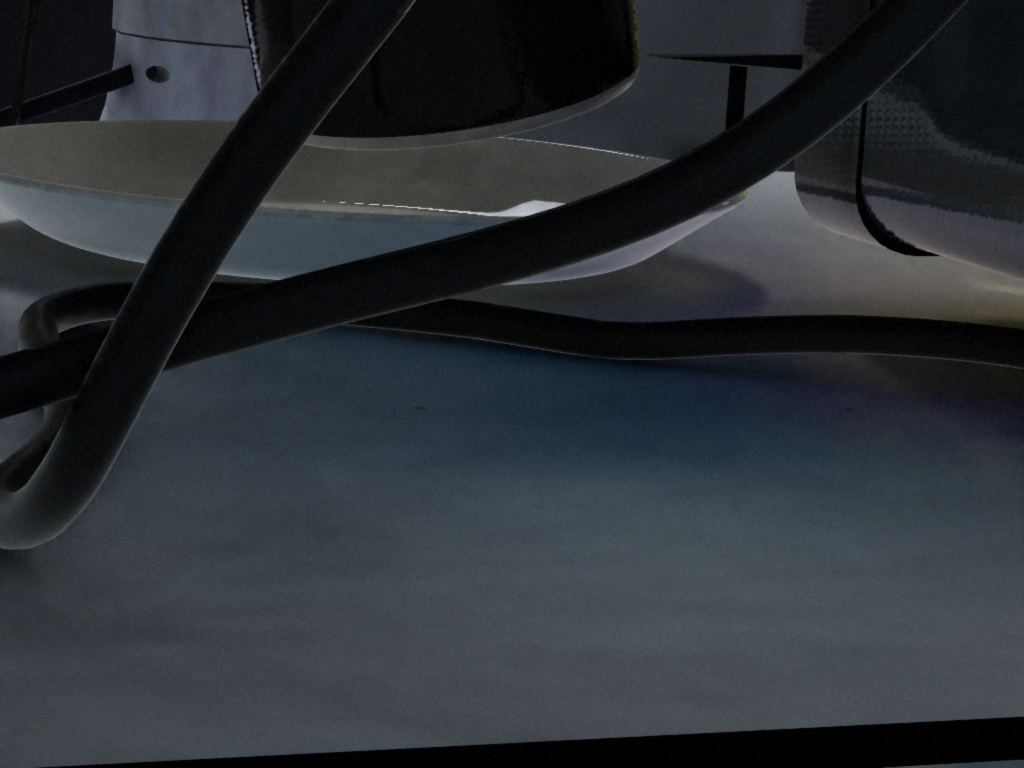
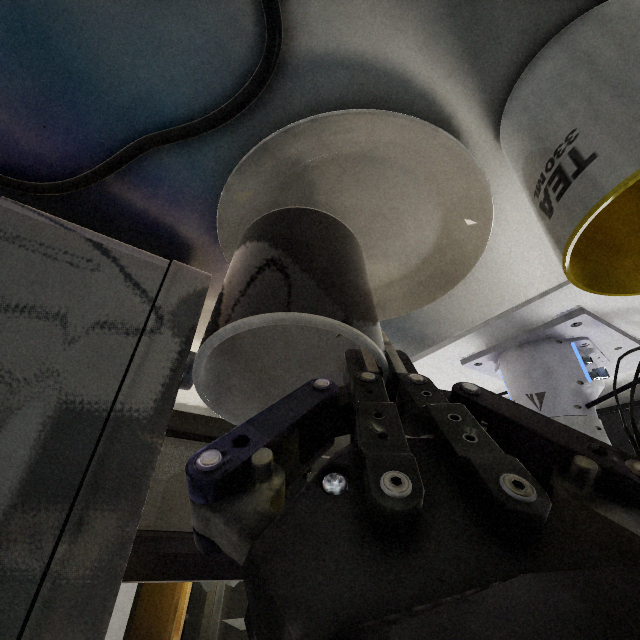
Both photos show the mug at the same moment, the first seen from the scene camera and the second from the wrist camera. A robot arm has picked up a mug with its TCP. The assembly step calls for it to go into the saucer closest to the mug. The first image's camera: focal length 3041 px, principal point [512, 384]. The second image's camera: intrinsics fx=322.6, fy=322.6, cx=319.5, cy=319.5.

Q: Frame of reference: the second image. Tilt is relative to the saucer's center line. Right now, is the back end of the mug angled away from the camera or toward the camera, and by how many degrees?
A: Toward the camera, 14.4 degrees

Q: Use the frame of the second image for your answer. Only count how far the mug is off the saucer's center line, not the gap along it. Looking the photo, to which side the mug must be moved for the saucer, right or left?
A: Right

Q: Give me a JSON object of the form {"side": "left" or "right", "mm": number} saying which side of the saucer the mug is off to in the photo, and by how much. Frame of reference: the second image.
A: {"side": "left", "mm": 34.5}

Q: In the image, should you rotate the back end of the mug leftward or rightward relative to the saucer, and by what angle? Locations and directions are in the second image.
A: Leftward, 2.5°

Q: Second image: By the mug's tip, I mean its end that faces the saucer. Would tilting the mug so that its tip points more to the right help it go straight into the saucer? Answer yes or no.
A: yes

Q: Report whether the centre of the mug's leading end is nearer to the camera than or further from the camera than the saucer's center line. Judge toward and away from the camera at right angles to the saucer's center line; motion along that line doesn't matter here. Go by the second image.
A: Nearer

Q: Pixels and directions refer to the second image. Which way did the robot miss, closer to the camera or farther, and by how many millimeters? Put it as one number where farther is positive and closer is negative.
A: -4.4 mm

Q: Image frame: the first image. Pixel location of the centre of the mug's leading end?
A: [451, 97]

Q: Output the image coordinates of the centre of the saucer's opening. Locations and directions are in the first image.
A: [344, 163]

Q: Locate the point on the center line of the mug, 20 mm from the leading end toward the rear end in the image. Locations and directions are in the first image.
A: [439, 10]

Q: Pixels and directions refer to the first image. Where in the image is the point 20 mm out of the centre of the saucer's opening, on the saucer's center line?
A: [348, 77]

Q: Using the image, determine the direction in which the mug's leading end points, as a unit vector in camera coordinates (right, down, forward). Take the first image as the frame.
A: [0.13, 0.93, 0.34]

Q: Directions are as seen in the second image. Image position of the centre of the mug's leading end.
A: [300, 266]

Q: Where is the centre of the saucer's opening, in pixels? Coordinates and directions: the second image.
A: [350, 253]

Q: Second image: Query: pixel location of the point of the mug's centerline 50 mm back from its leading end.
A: [297, 314]

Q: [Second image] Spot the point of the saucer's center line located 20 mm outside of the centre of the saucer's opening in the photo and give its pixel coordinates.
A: [350, 273]

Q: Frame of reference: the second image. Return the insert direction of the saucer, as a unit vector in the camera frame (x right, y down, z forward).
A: [0.04, -0.83, 0.55]

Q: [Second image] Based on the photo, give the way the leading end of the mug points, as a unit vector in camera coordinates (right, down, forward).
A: [-0.01, -0.67, 0.74]

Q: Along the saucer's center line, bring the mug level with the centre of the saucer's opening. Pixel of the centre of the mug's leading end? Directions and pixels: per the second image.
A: [302, 246]

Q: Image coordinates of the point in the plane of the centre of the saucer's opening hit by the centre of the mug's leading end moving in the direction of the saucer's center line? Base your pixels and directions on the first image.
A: [446, 180]

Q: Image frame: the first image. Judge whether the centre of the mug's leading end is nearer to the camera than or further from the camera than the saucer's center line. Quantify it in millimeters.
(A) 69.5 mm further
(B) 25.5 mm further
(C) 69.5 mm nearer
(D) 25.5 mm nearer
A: D

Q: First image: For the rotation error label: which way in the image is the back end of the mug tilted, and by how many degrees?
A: Left, 11.1°

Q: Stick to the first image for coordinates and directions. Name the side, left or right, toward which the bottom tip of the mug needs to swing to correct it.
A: left
